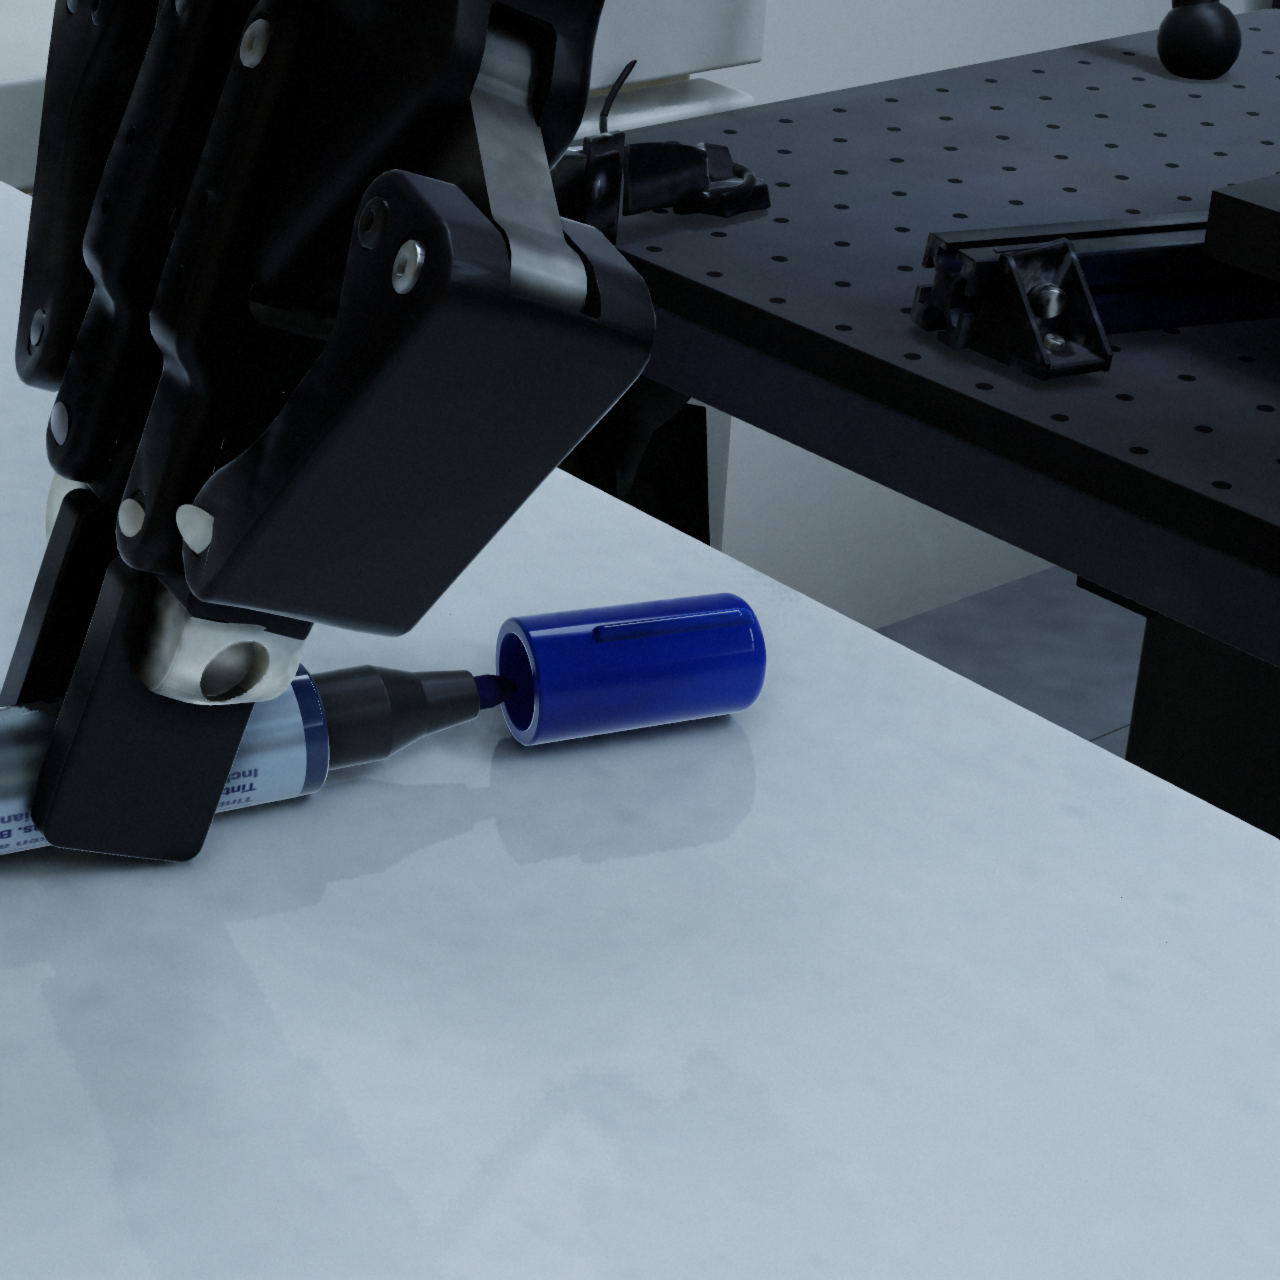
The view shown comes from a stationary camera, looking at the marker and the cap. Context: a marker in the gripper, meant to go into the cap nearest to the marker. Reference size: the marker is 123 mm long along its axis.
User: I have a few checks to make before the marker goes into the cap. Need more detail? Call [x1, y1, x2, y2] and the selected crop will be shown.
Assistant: [340, 560, 570, 790]
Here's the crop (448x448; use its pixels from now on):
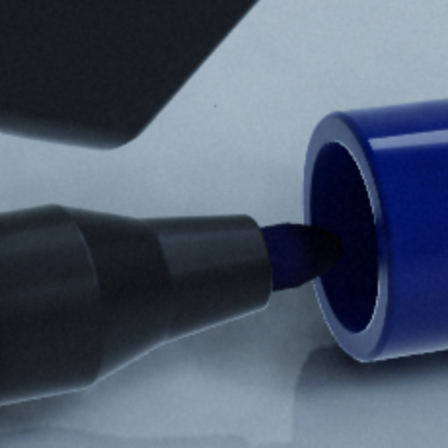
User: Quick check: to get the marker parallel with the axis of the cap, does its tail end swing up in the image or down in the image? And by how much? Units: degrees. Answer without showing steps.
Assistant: 2 deg up
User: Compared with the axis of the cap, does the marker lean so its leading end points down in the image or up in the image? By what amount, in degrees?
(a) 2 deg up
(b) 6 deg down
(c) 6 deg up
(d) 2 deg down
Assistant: a
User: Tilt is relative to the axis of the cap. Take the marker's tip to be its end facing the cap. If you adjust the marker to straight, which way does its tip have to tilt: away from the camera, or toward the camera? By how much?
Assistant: Toward the camera, 4 degrees
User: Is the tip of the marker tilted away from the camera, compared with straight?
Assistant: Yes
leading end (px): (343, 245)
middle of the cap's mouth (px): (344, 237)
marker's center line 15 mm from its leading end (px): (146, 281)
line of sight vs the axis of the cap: 71 deg
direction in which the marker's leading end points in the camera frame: [0.89, -0.16, 0.44]
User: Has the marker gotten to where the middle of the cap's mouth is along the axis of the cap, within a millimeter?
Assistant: yes
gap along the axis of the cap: 0 mm
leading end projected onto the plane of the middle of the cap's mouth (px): (344, 245)
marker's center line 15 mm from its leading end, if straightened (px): (140, 273)
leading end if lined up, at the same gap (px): (343, 237)
